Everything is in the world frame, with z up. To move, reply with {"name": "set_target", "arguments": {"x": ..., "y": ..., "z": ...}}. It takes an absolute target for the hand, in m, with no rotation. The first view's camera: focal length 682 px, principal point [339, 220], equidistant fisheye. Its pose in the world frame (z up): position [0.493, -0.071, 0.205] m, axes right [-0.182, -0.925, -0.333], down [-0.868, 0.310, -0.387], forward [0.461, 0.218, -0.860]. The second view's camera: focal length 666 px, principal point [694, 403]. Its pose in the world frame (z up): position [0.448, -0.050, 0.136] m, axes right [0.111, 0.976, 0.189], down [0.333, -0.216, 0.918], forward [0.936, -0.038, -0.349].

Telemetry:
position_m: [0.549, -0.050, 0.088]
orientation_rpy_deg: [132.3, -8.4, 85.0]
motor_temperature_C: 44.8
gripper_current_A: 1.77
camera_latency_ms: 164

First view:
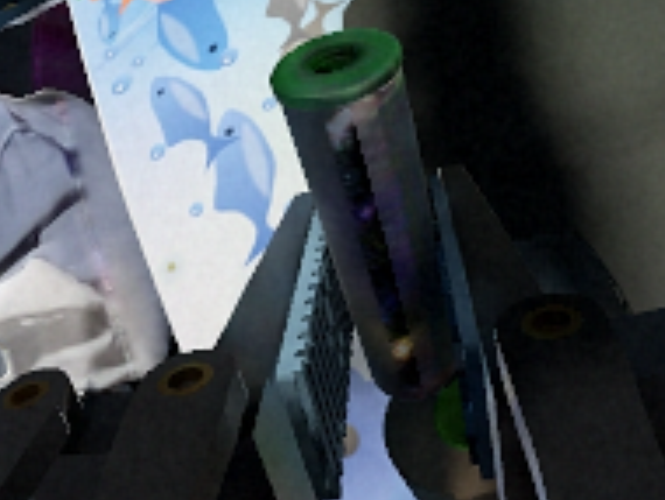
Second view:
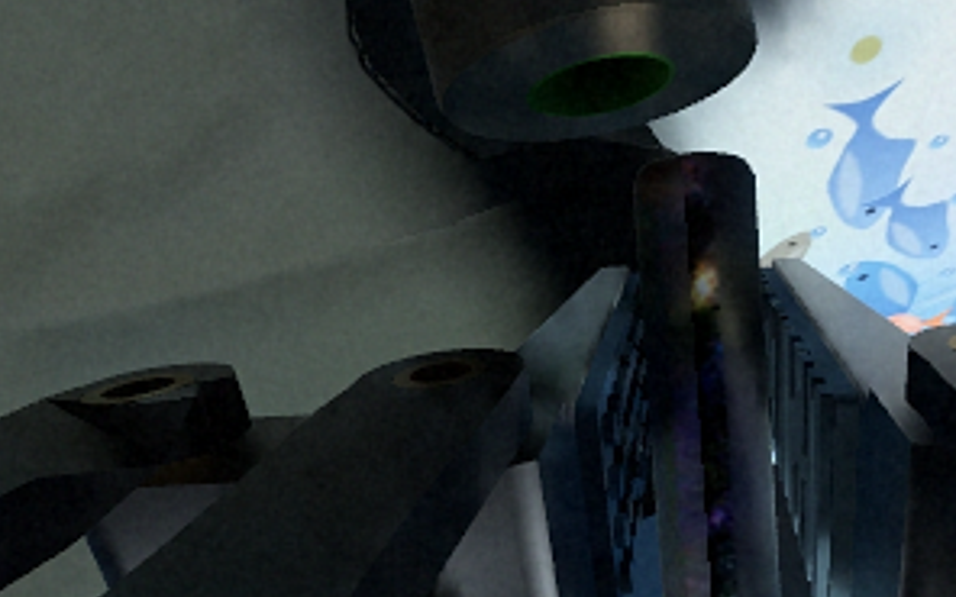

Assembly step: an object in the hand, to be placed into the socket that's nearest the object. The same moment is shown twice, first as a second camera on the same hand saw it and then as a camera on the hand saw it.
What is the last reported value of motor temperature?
44.8 C

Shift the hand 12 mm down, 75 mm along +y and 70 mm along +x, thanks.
{"name": "set_target", "arguments": {"x": 0.619, "y": 0.025, "z": 0.076}}
